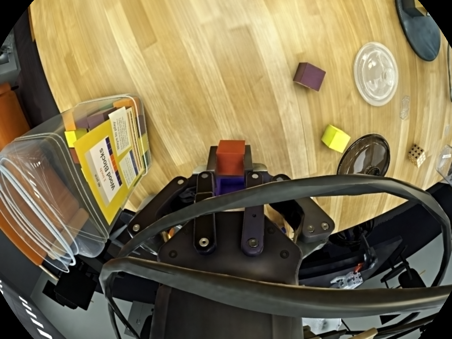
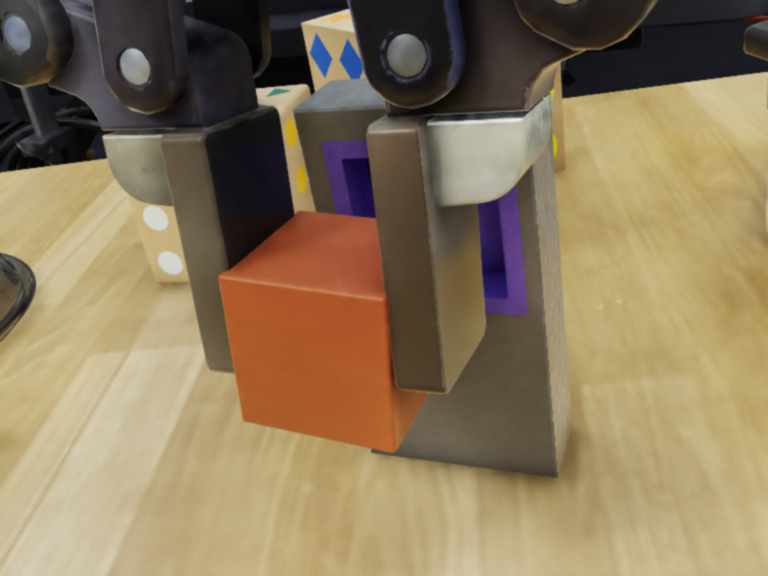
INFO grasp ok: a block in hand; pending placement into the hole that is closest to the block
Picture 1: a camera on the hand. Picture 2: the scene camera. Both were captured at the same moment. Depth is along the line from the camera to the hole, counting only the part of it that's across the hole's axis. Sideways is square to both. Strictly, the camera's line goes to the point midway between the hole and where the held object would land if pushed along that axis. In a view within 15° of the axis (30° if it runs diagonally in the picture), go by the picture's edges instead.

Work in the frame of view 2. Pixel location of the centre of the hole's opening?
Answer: [425, 229]
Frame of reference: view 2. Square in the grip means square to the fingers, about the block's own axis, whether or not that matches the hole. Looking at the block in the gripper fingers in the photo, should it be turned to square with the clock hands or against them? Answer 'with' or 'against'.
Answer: against
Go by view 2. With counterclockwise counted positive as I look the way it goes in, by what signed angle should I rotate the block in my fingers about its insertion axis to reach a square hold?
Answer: 5°
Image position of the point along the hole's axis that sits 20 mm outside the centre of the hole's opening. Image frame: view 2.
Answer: [389, 281]
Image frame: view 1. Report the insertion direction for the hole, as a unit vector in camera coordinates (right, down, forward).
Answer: [0.06, 0.84, 0.54]
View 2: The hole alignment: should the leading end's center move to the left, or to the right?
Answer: Right
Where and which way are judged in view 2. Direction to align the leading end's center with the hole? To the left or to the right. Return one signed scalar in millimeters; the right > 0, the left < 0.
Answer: 1.7
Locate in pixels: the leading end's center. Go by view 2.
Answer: [374, 286]
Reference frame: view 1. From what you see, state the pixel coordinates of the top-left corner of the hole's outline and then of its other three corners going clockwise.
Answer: [220, 178], [245, 178], [247, 194], [218, 195]
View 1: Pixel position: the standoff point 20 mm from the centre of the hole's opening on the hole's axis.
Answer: [232, 171]
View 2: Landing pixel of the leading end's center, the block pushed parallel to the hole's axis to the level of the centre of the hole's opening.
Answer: [423, 217]
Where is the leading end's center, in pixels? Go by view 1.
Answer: [232, 167]
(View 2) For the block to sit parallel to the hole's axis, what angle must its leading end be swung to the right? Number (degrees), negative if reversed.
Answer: -3
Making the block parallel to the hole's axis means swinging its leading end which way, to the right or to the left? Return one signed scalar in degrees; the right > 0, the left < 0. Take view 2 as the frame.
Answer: -3
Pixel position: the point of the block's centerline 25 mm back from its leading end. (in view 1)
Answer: [231, 146]
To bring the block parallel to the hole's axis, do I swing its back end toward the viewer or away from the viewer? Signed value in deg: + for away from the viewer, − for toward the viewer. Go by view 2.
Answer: 3
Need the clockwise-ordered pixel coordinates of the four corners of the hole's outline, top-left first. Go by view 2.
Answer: [341, 158], [493, 155], [508, 299], [368, 292]
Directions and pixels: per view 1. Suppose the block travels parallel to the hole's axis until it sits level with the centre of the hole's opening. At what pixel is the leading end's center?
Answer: [233, 187]
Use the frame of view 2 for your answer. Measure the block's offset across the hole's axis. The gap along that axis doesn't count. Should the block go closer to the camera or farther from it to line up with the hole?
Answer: Farther
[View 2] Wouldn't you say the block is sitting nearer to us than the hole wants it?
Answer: Yes
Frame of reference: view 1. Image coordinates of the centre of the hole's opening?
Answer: [233, 186]
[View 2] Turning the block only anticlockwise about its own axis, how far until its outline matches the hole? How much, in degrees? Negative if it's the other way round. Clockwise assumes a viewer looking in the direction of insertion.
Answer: 5
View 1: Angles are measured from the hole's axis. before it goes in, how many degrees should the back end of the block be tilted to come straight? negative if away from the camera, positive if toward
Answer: -4°
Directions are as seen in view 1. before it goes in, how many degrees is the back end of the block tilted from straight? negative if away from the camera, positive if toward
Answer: +4°
